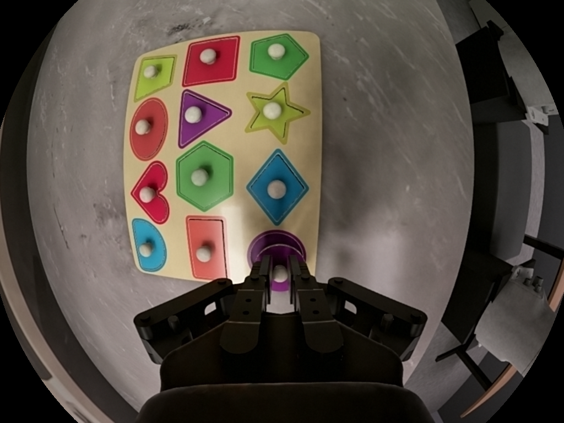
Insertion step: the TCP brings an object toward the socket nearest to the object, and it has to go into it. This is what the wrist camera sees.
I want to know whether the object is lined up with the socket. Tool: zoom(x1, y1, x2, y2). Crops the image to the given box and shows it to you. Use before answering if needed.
zoom(220, 180, 340, 300)
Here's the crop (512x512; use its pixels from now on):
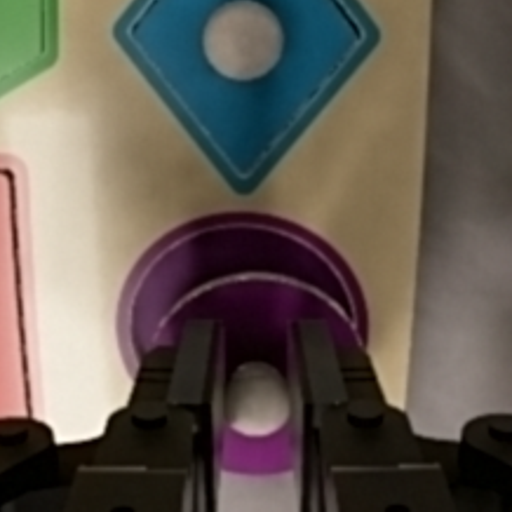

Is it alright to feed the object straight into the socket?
Not yet. Tilt the object's tail end 2° away from the camera, pivoting on its leading end. Move the object 3 mm left and 8 mm towards the camera. Then guide it straight in.

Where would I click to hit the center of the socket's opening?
(241, 333)

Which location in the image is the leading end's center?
(256, 375)

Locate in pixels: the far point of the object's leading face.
(252, 468)

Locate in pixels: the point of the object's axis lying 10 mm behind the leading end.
(256, 398)

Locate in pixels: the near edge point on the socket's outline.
(246, 225)

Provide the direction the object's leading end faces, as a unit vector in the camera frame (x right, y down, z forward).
[0.00, -0.16, 0.99]

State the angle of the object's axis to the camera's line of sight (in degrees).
25

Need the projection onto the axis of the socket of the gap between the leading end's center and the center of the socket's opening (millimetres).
2

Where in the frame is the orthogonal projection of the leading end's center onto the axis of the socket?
(241, 338)

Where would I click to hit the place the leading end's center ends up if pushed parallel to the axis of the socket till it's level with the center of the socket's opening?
(256, 370)

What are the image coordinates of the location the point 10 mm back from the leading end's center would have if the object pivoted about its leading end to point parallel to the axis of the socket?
(256, 400)
